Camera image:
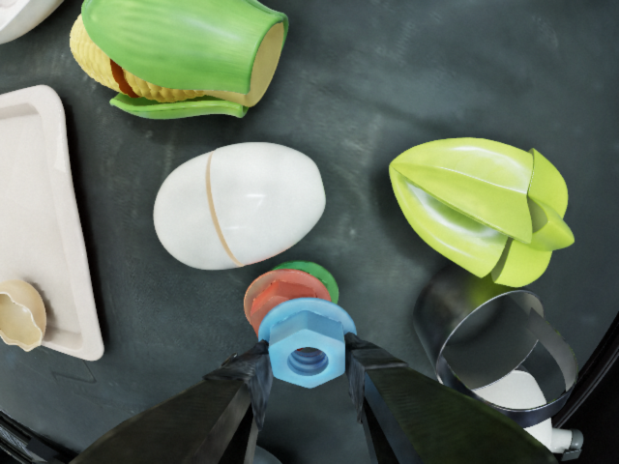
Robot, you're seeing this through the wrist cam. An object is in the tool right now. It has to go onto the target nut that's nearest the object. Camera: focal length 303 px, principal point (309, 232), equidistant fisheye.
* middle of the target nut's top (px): (286, 327)
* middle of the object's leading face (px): (307, 336)
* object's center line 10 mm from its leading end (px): (307, 355)
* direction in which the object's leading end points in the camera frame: [-0.02, -0.33, 0.94]
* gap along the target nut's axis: 2.6 mm
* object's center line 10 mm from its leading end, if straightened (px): (307, 355)
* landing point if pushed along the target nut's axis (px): (307, 332)
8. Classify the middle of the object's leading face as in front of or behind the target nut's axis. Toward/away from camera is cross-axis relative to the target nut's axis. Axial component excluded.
behind
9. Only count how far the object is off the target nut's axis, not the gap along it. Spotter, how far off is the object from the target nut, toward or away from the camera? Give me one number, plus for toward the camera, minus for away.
-2.2 mm
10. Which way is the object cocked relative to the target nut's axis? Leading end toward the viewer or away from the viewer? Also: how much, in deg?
away, 1 degree
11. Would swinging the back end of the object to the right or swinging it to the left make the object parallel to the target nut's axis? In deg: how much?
0 degrees
